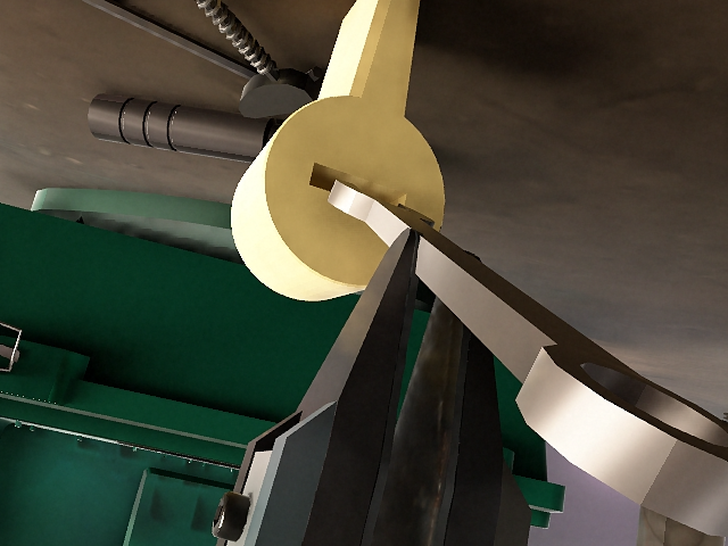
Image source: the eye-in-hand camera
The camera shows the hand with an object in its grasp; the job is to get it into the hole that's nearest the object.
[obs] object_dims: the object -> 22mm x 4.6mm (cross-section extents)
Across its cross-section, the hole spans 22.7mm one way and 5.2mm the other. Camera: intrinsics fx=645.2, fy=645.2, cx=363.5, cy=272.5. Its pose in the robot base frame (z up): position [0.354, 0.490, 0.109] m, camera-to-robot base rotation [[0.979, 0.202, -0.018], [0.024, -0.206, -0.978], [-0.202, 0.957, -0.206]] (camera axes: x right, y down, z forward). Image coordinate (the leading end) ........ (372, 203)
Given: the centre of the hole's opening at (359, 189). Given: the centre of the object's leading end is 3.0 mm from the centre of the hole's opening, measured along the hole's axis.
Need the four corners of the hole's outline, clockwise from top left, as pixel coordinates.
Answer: (314, 162), (406, 193), (402, 215), (309, 184)

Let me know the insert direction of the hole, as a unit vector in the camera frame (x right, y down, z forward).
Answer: [-0.37, 0.12, 0.92]

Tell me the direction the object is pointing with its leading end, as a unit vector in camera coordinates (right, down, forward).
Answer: [-0.18, -0.26, 0.95]

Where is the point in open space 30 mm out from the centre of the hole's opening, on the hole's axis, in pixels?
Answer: (419, 149)

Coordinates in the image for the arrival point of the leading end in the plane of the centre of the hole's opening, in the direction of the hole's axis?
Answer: (367, 206)

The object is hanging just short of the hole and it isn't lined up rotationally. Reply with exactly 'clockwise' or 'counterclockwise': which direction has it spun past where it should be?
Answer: clockwise

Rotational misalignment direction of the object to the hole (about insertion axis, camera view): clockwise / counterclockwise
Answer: clockwise

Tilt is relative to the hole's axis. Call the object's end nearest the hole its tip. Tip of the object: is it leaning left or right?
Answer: Right.

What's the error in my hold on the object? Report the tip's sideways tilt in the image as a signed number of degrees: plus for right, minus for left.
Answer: 10°

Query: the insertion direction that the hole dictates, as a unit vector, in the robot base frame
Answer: [-0.35, -0.94, 0.00]

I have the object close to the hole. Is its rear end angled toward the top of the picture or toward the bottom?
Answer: Bottom

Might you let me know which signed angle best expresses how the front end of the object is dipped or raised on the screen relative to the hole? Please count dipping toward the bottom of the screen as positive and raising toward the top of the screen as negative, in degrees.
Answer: -23°

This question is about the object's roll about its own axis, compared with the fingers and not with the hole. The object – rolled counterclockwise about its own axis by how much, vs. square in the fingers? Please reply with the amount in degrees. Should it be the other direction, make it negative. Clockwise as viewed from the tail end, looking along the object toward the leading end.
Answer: +1

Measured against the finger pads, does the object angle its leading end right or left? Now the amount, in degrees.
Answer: 0 degrees

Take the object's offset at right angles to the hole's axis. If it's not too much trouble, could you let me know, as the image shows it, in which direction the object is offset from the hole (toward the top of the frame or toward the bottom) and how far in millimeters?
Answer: Toward the bottom of the frame, 4 mm

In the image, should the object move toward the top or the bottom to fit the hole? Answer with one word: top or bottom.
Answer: top

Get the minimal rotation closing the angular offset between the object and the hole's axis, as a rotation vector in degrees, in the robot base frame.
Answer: [-23, 9, -5]

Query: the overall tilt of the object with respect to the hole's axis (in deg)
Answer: 25 degrees
